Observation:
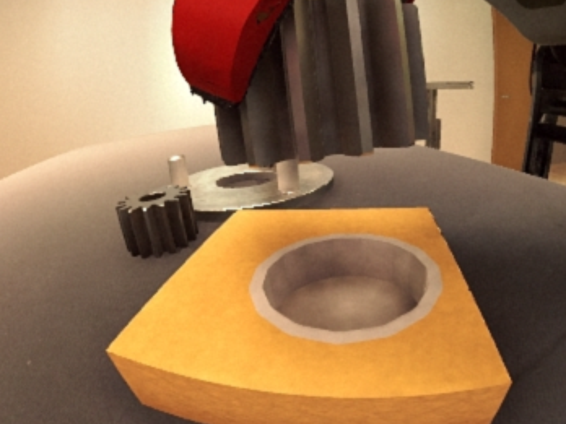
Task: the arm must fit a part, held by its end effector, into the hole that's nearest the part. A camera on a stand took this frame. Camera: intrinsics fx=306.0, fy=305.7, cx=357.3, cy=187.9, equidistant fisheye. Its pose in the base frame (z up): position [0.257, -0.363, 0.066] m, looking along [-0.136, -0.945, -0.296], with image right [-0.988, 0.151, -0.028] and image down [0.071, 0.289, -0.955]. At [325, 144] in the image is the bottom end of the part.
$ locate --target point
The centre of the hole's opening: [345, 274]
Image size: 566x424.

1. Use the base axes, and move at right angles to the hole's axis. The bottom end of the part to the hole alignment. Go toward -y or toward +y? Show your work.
Move to the right ≈ 2.9 mm, along [-1.00, 0.06, 0.00]
Move away from the viewer ≈ 6.8 mm, along [-0.06, -1.00, 0.00]
y: 2.9 × 0.06 + 6.8 × -1.0 = -6.6 mm
Final answer: -y
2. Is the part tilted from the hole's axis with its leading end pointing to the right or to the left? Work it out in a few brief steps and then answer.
Leading end at [325, 144]
20 mm back along its center line: [314, 48]
If it were straight, that would be at [321, 47]
The difference has a component of 7.3 px to the left
At about 4.99 px/mm, that's 7.3 / 4.99 = 1.5 mm
Its rear end leans asin(1.5 / 20) = 4° that way, so its leading end points to the right
Final answer: right
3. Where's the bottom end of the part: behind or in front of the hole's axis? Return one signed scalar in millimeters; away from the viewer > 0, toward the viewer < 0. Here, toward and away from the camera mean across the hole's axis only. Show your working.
Leading end at [325, 144], hole at [345, 274]
Gap along the axis ≈ 35.7 mm
Pushed straight in, it lands at [335, 289]
Its miss has a component of 14.8 px toward the viewer
Scale that way ≈ 2.18 px/mm
Offset = 14.8 / 2.18 = 6.8 mm
Final answer: -6.8
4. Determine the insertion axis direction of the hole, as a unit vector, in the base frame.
[0.00, 0.00, -1.00]
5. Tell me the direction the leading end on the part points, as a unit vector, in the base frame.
[-0.07, 0.04, -1.00]
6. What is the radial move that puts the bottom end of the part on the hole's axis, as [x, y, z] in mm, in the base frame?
[-3.3, -6.6, 0.0]
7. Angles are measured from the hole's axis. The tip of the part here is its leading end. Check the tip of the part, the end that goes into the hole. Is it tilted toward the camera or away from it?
Toward the camera
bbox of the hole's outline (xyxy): [263, 238, 428, 331]
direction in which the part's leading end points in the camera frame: [0.10, 0.96, 0.26]
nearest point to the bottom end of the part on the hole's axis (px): [338, 139]
